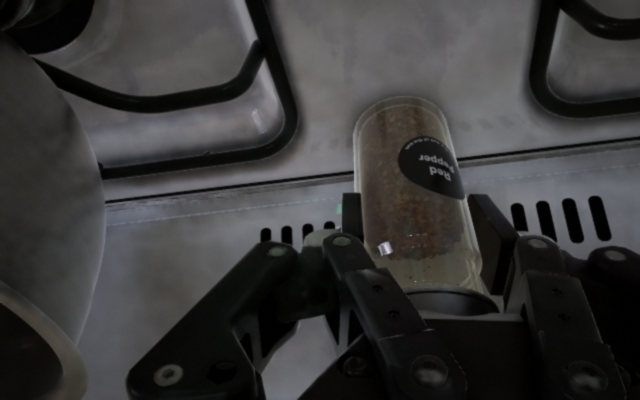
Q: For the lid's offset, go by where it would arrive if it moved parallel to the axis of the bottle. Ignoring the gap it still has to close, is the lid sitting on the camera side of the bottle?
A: No
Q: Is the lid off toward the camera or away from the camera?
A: away from the camera
